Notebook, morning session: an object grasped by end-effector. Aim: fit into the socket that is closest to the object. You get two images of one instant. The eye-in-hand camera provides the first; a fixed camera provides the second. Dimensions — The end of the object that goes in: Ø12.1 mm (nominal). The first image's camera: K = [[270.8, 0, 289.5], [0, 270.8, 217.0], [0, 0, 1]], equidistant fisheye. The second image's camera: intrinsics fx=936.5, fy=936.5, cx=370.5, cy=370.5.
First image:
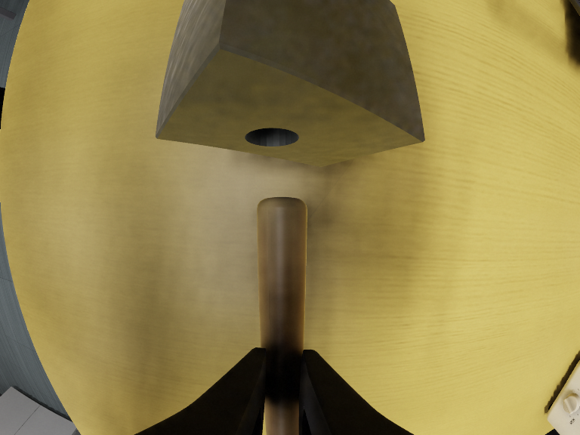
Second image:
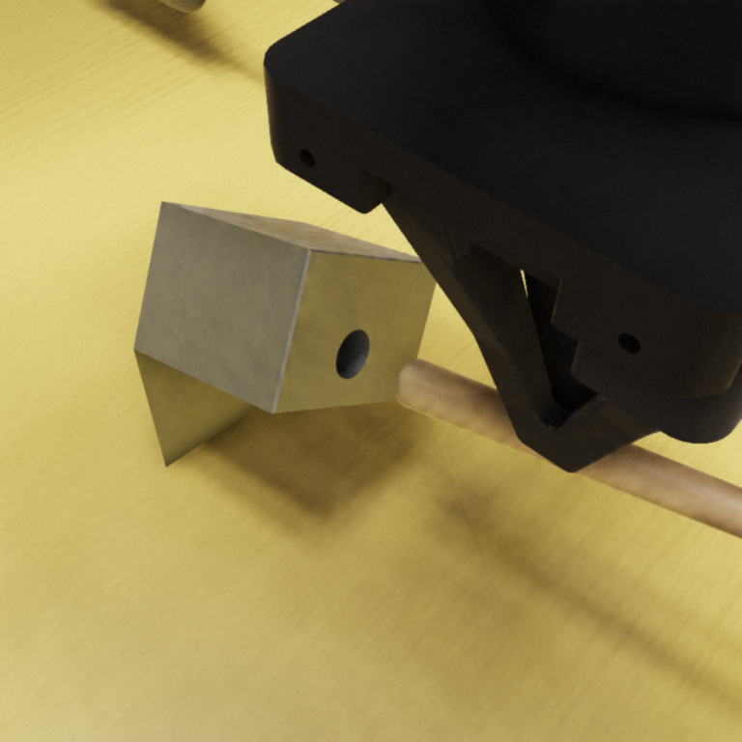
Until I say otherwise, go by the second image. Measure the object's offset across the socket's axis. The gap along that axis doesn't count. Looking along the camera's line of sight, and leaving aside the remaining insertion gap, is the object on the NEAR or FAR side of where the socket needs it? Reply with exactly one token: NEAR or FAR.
FAR

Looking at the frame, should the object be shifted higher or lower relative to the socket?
Higher

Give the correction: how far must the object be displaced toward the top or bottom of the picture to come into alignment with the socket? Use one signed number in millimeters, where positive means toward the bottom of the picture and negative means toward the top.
-0.9 mm
